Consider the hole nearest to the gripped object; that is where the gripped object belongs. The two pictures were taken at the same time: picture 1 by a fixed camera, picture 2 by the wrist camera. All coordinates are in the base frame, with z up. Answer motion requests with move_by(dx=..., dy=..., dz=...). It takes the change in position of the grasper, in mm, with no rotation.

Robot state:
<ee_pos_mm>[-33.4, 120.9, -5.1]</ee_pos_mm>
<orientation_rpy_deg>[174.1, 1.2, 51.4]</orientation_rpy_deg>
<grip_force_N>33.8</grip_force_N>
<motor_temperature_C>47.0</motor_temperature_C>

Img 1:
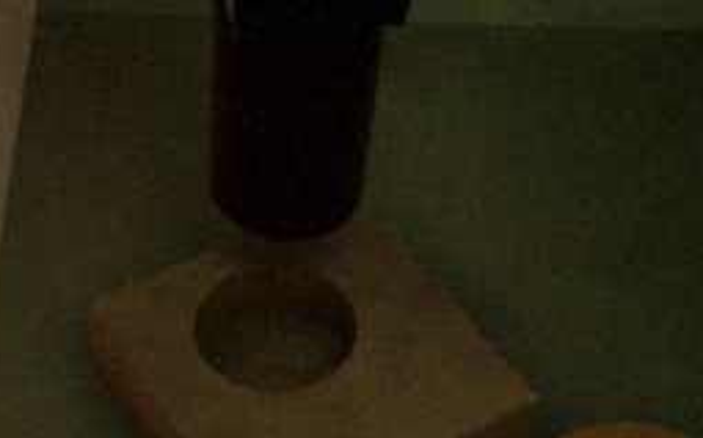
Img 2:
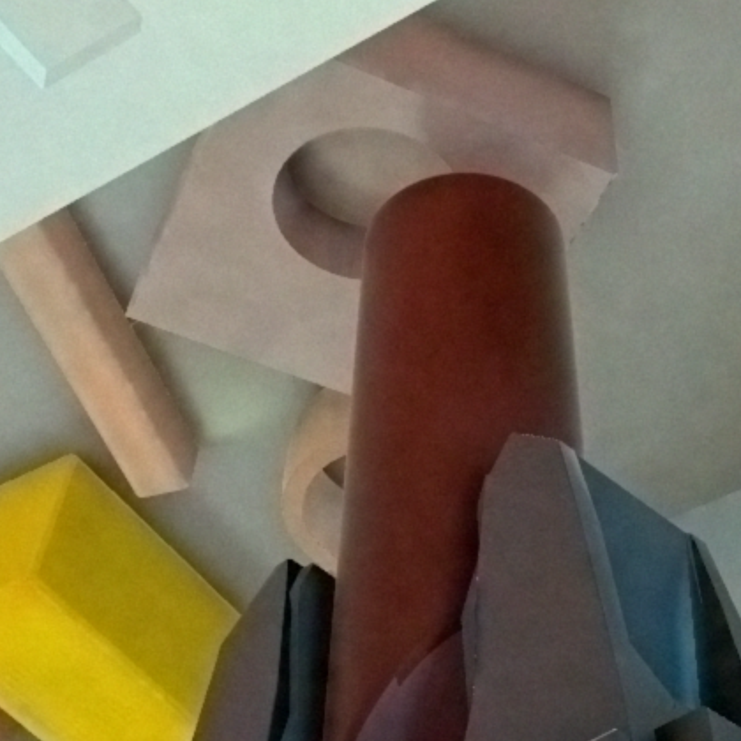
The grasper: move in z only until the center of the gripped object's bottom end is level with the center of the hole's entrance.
move_by(dx=0.0, dy=0.0, dz=-18.7)

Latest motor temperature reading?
47.0 C
